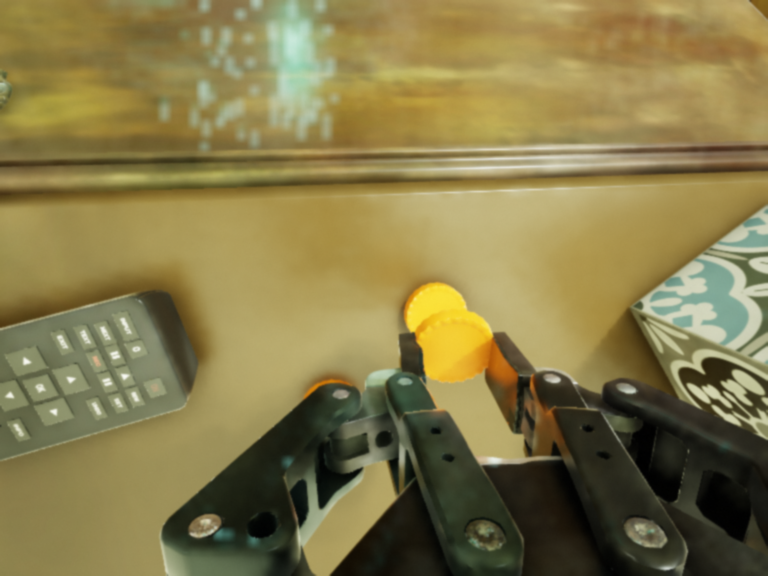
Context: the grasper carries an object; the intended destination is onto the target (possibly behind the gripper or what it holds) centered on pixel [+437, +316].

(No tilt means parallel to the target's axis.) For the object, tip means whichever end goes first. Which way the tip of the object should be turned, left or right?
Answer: It should be turned to the left.
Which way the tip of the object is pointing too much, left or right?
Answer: It points too much to the right.
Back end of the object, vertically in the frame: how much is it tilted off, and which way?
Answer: 14.9°, down
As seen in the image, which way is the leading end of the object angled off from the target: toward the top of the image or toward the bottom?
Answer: top
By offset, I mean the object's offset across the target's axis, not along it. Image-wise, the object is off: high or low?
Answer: High
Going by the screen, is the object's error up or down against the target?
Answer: The error is up on the screen.
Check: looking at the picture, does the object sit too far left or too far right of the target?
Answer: Too far left
